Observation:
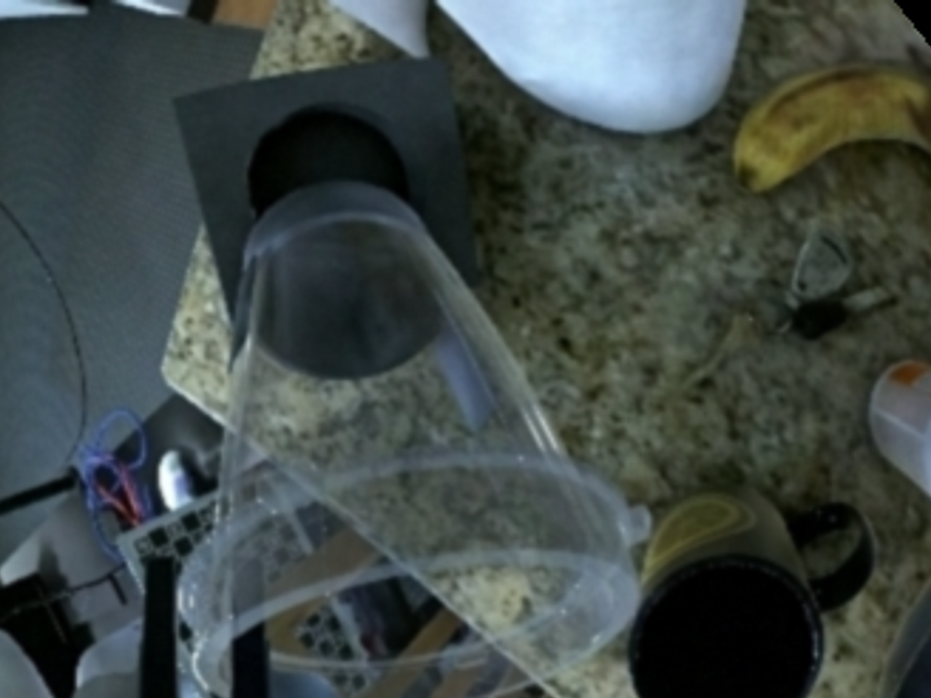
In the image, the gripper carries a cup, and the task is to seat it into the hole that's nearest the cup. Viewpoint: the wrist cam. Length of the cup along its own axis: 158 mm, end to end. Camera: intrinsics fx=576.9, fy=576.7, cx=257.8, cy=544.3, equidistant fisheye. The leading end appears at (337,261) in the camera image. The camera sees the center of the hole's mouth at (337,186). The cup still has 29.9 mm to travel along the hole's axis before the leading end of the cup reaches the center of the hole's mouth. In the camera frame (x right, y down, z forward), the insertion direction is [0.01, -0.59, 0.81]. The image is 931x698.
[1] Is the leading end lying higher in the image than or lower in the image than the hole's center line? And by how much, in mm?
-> 30 mm lower
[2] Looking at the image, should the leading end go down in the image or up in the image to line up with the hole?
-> Up
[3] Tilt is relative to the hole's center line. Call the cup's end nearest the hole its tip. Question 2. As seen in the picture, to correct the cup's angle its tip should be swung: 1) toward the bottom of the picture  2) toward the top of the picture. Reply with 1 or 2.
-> 1
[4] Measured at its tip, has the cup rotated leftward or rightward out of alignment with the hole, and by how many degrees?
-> Leftward, 2°
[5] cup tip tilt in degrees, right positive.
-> -2
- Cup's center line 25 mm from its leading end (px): (347,297)
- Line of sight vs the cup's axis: 32°
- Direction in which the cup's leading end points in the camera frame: [-0.03, -0.86, 0.52]
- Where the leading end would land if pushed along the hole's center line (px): (329,252)
